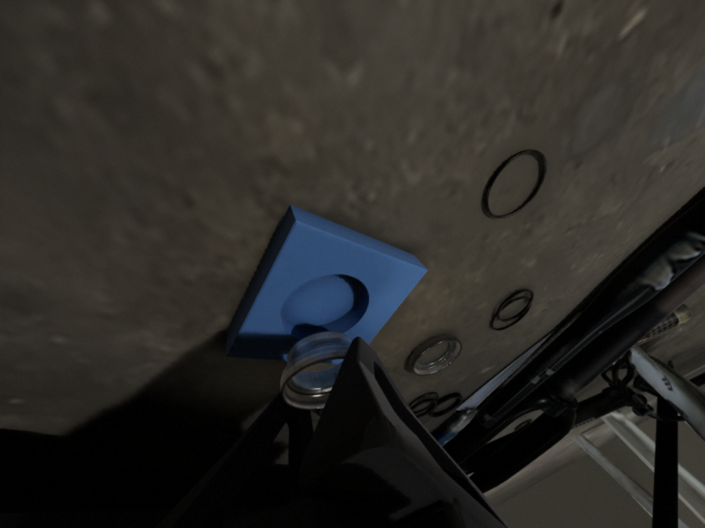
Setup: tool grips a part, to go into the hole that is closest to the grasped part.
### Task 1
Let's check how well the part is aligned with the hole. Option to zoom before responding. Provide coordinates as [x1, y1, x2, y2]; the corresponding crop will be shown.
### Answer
[200, 220, 390, 410]
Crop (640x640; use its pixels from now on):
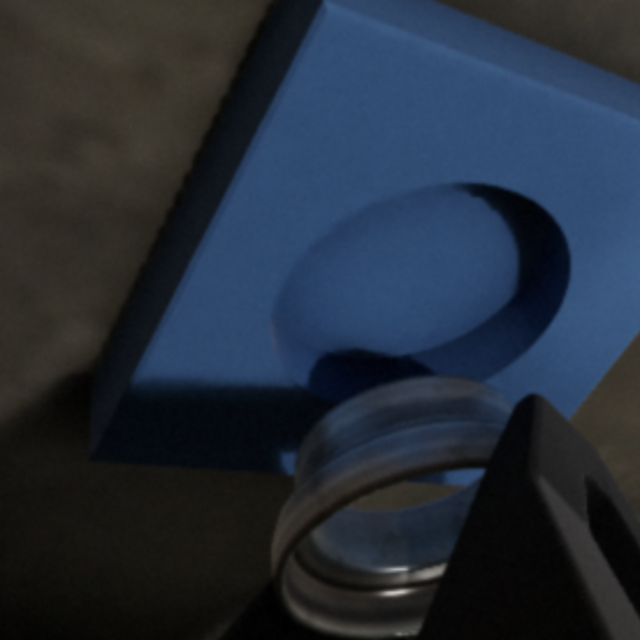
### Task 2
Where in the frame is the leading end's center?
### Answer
(409, 448)
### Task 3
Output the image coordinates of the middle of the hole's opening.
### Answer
(427, 305)
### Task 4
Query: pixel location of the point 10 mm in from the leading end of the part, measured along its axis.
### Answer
(422, 508)
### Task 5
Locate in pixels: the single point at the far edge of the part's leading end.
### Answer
(430, 506)
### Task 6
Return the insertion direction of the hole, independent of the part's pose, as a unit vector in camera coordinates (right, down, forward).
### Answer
[-0.33, -0.58, 0.75]
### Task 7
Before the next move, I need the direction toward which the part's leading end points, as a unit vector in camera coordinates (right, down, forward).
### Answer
[-0.26, -0.59, 0.76]
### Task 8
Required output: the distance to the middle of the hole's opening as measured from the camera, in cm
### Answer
13.4 cm
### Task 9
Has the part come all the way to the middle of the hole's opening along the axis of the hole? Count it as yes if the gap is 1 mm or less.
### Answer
No
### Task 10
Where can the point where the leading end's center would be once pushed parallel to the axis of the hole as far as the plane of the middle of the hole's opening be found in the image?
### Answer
(396, 401)
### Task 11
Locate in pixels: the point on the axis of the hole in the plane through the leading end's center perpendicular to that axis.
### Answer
(444, 350)
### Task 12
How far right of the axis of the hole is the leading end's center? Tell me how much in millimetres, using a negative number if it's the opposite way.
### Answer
-8.9
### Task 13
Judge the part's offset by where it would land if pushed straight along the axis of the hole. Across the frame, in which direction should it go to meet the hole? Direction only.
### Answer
right
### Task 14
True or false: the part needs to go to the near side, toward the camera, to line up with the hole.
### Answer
True
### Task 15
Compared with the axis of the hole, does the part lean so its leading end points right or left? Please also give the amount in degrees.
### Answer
4 degrees right
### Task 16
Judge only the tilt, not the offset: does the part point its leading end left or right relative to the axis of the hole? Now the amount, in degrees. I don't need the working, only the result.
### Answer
4 degrees right
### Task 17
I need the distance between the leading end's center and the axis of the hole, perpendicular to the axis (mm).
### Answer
20.9
